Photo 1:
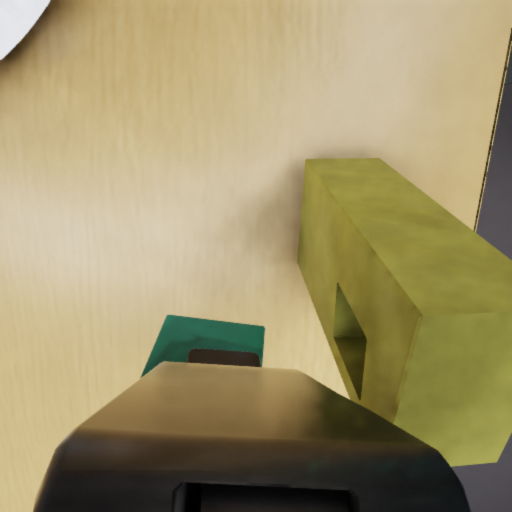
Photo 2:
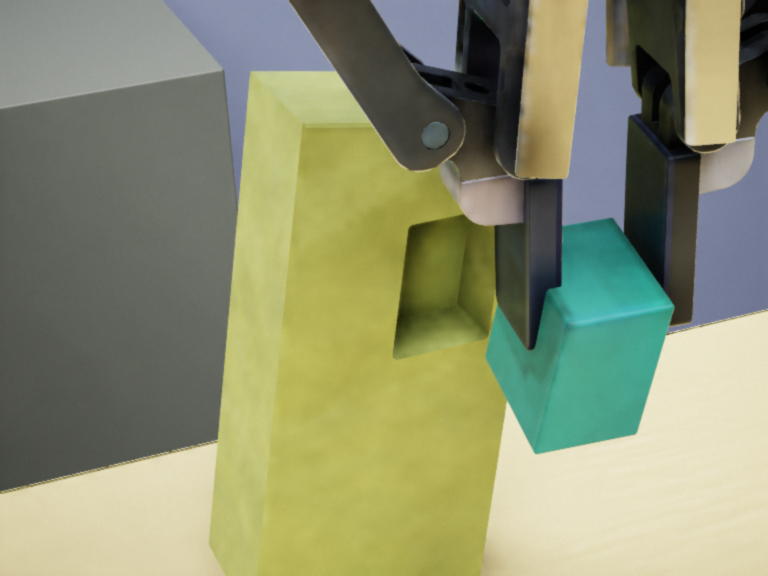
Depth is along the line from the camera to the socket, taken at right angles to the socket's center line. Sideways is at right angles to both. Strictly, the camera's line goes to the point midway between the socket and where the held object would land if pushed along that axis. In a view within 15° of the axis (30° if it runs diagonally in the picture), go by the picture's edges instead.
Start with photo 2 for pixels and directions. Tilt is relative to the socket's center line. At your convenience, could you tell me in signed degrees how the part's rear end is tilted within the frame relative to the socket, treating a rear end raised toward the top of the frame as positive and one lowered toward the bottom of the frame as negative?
-10°

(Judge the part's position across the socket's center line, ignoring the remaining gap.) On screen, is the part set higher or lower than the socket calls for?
higher

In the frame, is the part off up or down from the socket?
up

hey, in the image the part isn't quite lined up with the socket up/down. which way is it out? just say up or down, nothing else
up
